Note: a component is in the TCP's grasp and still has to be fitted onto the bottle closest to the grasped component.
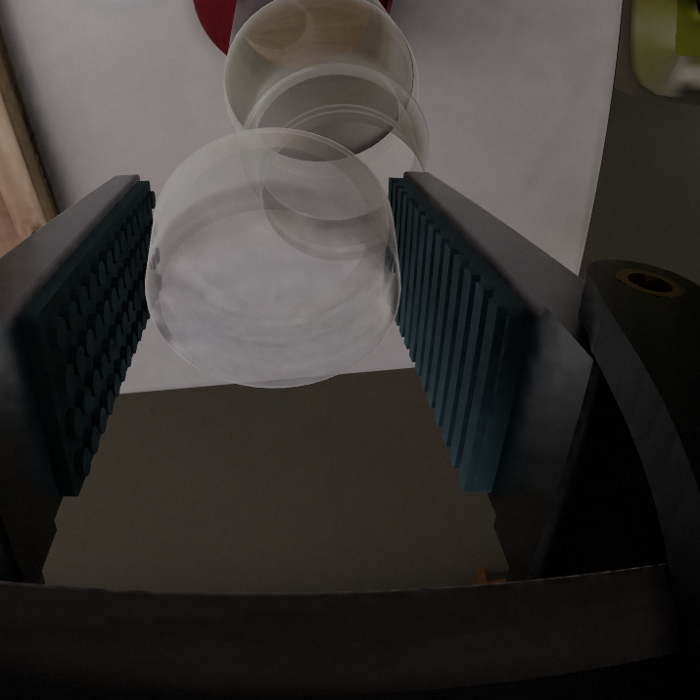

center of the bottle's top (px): (343, 188)
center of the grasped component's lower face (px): (273, 232)
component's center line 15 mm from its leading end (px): (272, 285)
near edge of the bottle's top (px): (337, 111)
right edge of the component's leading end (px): (392, 222)
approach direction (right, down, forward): [0.01, -0.74, 0.67]
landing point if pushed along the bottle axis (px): (272, 187)
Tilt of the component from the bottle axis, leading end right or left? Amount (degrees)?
1° right
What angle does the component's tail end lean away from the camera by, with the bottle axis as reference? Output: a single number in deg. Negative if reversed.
0
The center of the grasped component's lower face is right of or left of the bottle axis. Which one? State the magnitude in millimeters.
13.9 mm left
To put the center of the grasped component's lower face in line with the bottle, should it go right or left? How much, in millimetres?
13.9 mm right
